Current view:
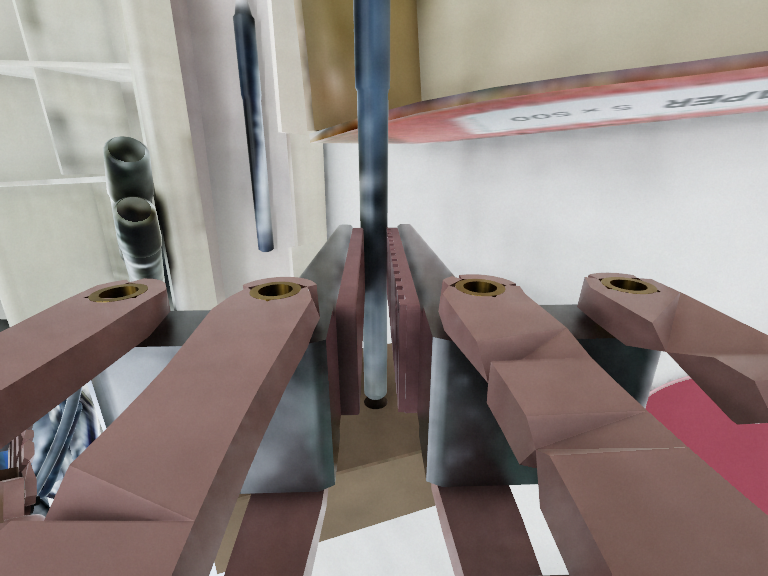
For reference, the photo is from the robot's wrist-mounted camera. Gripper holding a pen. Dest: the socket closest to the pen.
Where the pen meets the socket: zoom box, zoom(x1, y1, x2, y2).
zoom(310, 310, 430, 430)
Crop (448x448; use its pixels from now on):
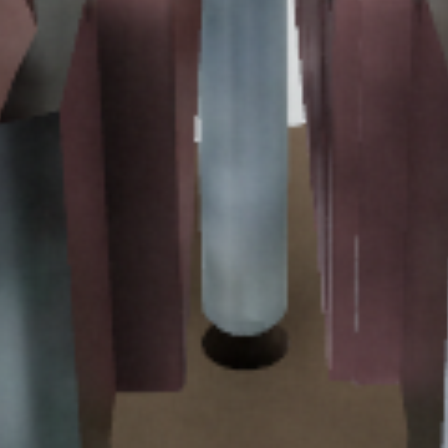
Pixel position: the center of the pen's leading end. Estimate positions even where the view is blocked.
(245, 313)
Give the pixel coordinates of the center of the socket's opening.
(245, 342)
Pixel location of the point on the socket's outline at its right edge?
(290, 342)
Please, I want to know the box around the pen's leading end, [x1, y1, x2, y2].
[203, 286, 287, 342]
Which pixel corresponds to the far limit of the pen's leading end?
(245, 286)
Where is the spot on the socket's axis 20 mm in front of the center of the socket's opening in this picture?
(246, 156)
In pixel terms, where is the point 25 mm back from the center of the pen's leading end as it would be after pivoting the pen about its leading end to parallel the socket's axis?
(246, 69)
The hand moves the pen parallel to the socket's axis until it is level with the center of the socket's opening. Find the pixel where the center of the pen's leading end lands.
(245, 358)
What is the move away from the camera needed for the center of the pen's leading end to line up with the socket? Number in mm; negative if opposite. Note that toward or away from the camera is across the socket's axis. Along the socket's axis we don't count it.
2.5
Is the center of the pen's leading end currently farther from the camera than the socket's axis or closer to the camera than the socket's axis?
Closer
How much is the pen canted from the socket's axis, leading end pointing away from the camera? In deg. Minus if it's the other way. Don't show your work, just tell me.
4
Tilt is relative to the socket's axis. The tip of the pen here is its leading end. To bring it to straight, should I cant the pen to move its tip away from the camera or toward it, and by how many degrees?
Tip toward the camera, 4°
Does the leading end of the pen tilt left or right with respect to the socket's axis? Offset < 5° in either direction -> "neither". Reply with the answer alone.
neither
